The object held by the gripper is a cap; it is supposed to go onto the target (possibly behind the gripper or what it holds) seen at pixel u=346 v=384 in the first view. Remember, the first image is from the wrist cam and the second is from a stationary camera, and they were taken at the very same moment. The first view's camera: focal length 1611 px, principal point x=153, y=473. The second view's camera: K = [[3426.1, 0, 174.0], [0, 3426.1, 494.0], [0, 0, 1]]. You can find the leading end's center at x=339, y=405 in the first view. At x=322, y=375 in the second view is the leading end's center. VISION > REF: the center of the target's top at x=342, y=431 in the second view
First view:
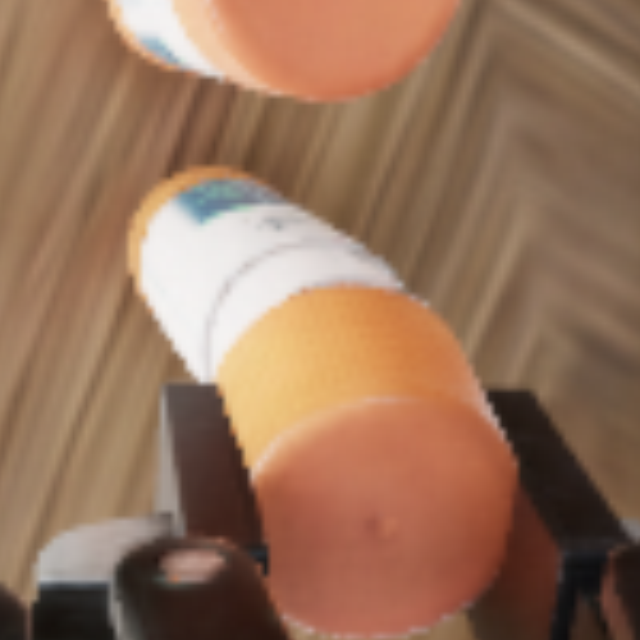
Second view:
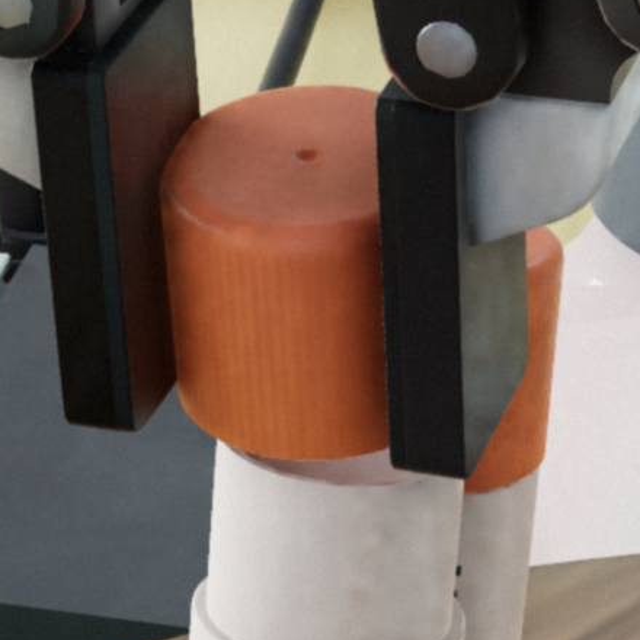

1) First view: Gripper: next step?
Swing the cap's back end 3° right and 14° up in the image, pivoting on its leading end. Move the cap 2.2 mm right and 0.9 mm up in the image. Then slide it straight on.
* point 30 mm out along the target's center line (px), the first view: x=424, y=456
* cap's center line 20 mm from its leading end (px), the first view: x=372, y=501
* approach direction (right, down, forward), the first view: [-0.12, -0.27, 0.95]
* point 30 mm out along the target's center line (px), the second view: x=367, y=134
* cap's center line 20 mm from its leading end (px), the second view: x=310, y=196
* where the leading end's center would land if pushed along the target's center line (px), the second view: x=318, y=430
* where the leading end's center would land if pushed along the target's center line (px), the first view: x=326, y=392
